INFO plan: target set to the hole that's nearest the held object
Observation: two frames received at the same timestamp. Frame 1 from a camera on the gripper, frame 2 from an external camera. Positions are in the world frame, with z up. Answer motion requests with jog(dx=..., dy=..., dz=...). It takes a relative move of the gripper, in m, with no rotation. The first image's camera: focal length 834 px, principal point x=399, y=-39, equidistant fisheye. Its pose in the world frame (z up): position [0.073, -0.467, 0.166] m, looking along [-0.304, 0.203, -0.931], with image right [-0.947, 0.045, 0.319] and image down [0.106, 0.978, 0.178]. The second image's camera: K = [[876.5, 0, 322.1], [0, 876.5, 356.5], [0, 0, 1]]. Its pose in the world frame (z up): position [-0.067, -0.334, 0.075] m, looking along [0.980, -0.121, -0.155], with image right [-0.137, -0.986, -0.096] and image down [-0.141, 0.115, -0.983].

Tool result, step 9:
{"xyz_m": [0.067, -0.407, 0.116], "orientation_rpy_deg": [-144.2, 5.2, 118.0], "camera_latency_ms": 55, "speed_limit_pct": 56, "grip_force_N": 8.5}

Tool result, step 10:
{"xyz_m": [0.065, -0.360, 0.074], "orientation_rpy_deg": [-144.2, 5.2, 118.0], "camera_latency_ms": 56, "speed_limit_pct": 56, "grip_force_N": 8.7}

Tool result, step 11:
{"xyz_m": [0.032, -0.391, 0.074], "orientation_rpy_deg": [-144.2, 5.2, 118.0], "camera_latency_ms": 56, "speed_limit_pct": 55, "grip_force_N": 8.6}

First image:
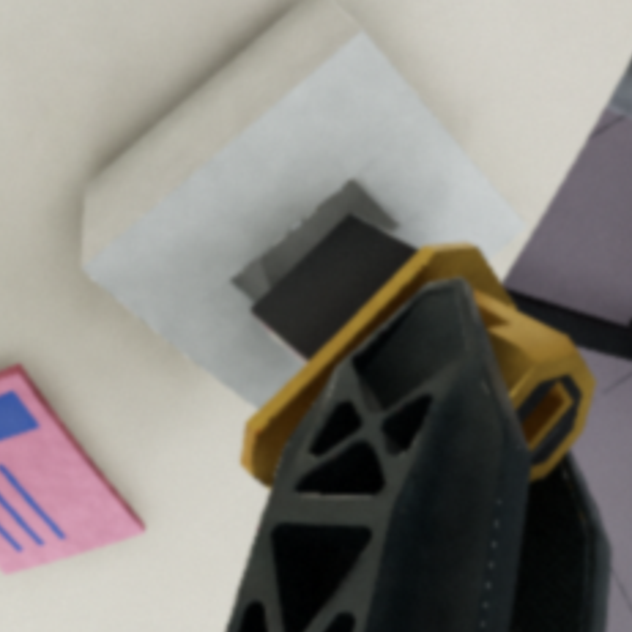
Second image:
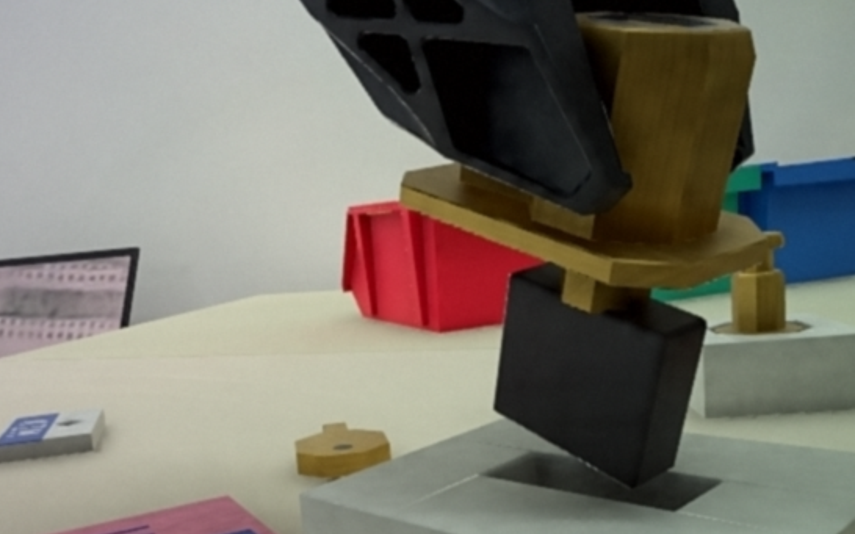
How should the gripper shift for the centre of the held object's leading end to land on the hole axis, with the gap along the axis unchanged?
jog(dx=-0.002, dy=-0.001, dz=0.000)
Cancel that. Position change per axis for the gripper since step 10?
[-0.033, -0.031, 0.000]
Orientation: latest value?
[-144.2, 5.2, 118.0]
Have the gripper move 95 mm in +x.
jog(dx=0.095, dy=0.000, dz=0.000)
